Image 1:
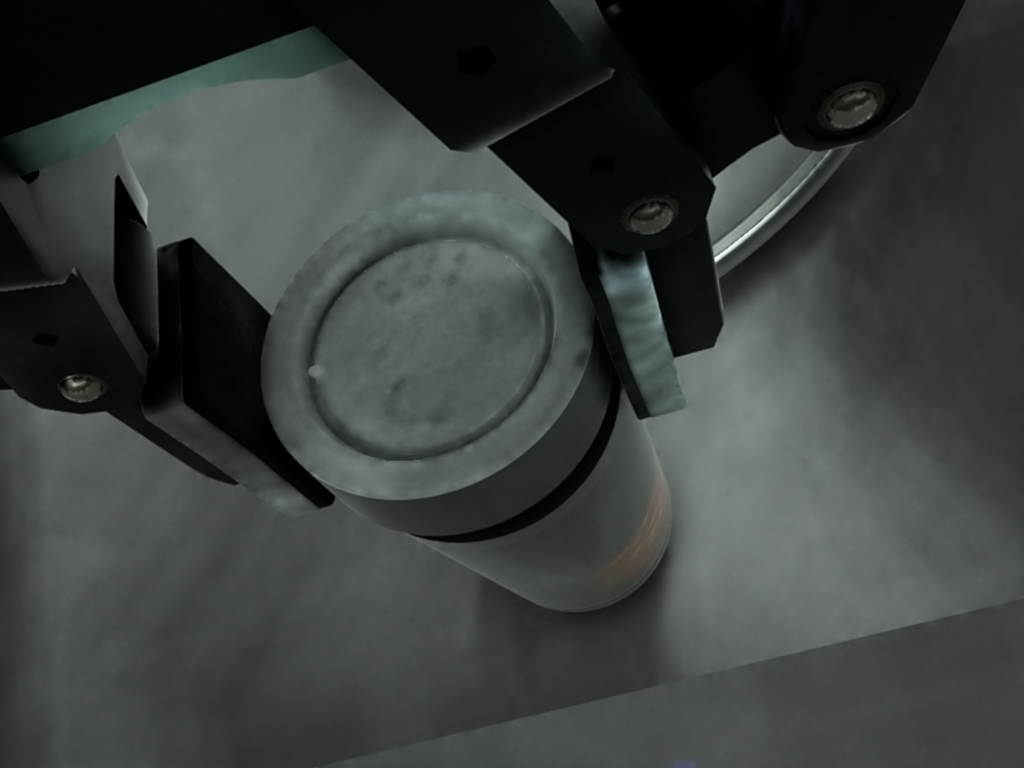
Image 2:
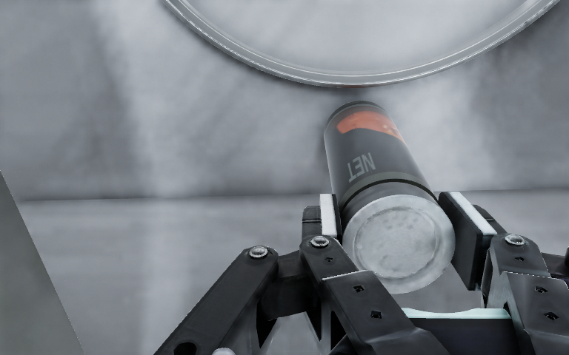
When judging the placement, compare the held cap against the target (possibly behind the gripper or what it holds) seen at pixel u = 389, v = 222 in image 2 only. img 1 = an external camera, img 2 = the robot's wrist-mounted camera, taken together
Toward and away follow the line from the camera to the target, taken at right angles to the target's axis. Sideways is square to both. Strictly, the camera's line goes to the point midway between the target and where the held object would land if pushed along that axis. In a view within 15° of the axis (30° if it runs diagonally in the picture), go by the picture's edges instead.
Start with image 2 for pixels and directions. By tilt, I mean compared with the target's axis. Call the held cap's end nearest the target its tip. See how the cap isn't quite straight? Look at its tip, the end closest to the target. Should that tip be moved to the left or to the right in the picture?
Right
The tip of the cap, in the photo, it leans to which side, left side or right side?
left
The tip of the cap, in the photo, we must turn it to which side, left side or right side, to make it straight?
right
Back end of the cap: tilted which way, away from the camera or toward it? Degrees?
Toward the camera, 9°
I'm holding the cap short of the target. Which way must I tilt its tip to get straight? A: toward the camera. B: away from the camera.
A
